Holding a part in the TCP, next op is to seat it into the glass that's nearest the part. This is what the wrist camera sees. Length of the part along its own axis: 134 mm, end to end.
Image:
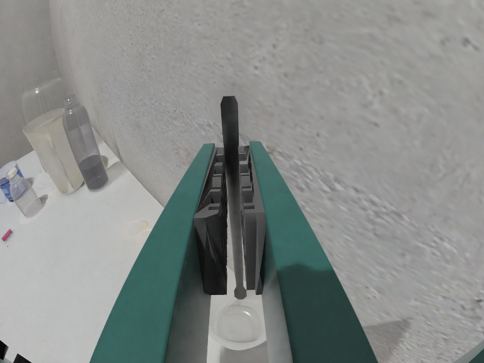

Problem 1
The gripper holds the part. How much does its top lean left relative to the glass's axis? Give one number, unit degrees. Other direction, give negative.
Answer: 3.9
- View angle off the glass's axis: 19.3°
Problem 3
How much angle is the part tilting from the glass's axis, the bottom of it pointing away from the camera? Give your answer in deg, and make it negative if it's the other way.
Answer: -6.9
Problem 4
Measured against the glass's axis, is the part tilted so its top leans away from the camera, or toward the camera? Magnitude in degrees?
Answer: 6.9° away
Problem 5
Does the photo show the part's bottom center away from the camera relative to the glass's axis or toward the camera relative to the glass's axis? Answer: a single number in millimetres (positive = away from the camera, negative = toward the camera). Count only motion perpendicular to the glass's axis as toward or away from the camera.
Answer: -0.1
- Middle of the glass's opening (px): [242, 300]
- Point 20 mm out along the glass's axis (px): [243, 290]
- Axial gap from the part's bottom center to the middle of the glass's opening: 2.2 mm
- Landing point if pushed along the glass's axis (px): [240, 300]
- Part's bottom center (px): [240, 299]
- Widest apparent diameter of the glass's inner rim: 90 px
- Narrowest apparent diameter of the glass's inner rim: 80 px
